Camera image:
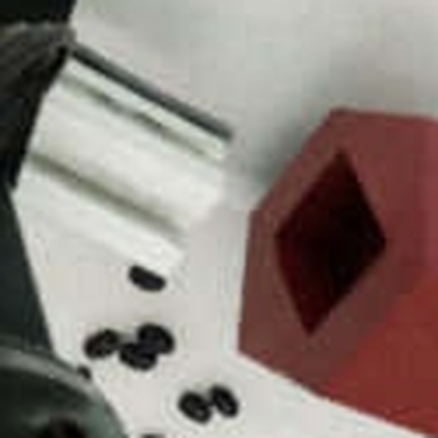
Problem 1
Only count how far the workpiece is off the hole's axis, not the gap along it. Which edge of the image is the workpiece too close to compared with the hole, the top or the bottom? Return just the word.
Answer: bottom
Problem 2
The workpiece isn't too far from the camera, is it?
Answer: Yes, it is.
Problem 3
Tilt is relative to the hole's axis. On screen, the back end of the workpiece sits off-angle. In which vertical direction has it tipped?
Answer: Up
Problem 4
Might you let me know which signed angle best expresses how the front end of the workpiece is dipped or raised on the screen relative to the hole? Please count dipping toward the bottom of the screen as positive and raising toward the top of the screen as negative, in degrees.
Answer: +4°
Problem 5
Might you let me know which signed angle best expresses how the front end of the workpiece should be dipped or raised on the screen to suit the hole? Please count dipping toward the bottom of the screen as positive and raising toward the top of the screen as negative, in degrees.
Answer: -4°
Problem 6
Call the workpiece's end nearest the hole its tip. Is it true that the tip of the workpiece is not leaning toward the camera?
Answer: No
